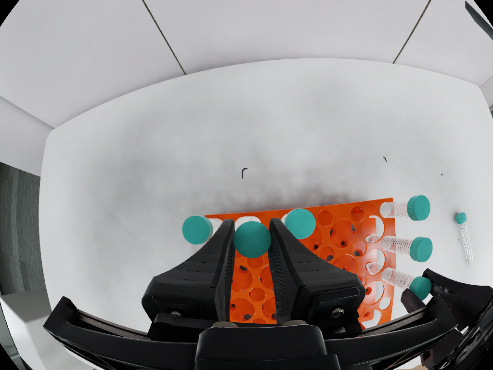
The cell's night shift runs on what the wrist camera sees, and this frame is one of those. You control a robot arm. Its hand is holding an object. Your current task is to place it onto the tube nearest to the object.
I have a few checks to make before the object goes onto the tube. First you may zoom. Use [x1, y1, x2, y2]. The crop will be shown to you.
[210, 180, 310, 280]
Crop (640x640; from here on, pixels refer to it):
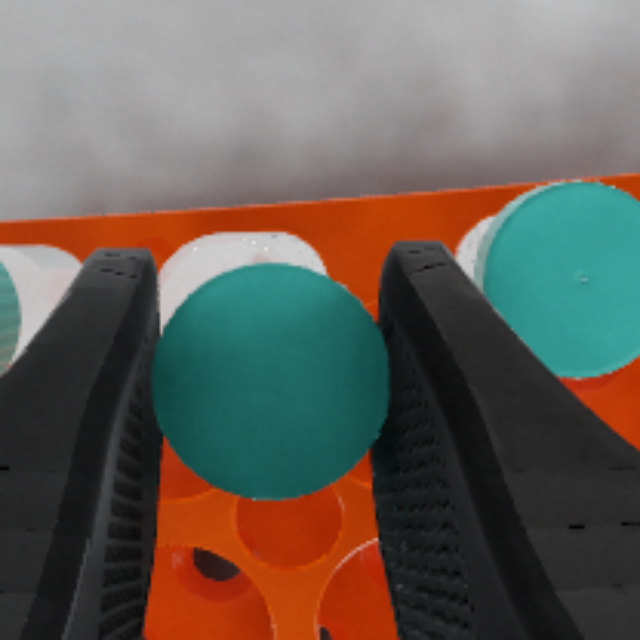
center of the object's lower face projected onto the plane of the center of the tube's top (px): (280, 359)
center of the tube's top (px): (226, 311)
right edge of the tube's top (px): (305, 311)

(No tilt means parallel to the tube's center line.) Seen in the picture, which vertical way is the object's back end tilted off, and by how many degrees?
Up, 3°

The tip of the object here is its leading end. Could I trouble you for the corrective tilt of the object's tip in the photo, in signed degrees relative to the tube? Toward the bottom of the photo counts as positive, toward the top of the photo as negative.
-3°
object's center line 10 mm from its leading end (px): (271, 382)

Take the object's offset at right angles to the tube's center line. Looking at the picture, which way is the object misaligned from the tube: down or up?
Down

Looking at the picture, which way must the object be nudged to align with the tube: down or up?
Up
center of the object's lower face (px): (268, 375)
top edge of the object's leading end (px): (268, 261)
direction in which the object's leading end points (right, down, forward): [0.00, 0.20, 0.98]

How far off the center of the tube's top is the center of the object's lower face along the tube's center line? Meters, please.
Hard to tell from nearly end-on: about 0.0130 to 0.0280 m. A side view would help.

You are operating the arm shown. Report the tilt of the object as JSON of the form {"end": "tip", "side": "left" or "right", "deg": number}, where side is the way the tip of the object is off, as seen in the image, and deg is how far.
{"end": "tip", "side": "left", "deg": 6}

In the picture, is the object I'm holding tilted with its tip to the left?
Yes
